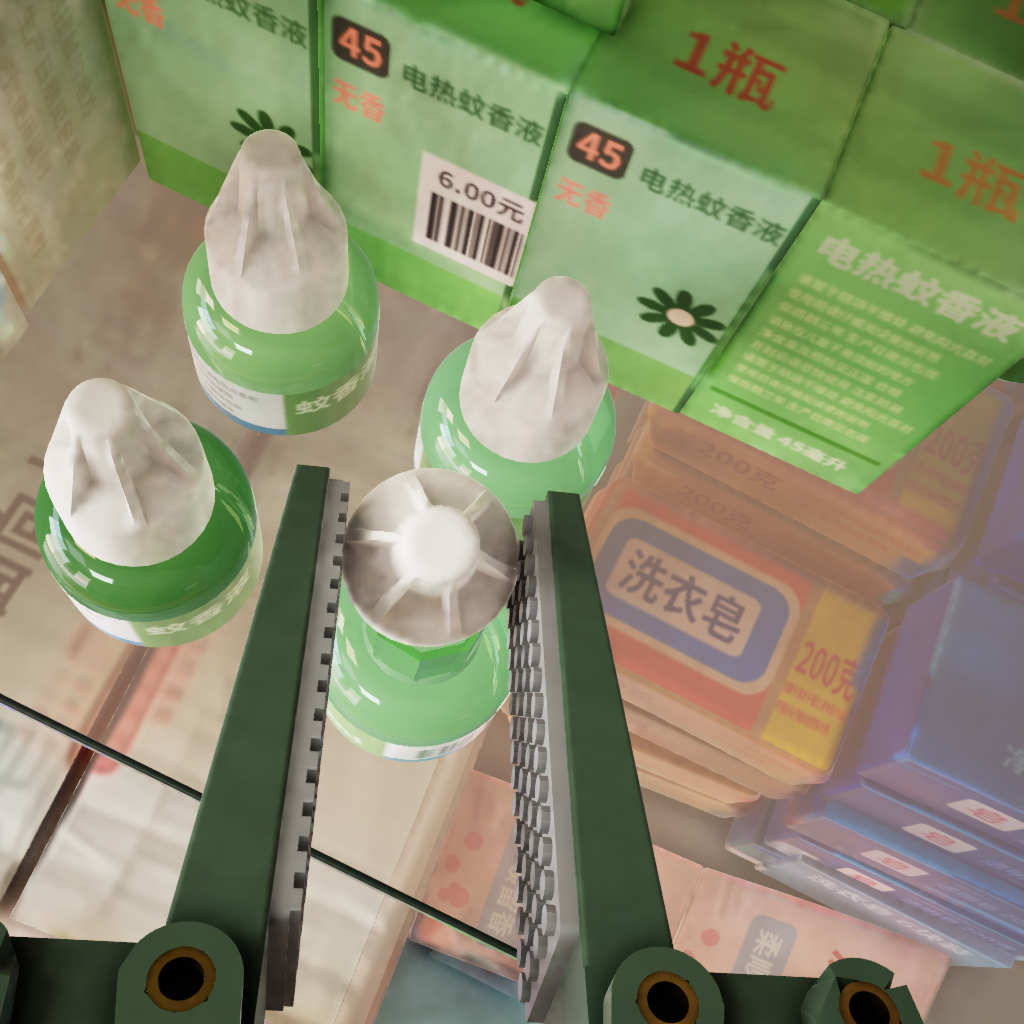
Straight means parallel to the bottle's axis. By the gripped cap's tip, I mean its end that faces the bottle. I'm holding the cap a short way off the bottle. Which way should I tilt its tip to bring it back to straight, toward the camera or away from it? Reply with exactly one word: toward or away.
toward
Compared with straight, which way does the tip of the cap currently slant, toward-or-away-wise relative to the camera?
Away from the camera
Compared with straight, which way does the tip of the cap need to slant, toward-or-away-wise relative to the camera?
Toward the camera
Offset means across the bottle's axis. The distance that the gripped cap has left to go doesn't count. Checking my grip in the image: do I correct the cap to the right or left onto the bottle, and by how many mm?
Right, 2 mm
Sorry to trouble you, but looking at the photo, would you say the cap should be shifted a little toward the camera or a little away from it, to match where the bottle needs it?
toward
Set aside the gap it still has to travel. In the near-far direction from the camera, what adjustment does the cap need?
Move it nearer the camera.
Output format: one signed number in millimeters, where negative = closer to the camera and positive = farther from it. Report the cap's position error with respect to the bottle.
3
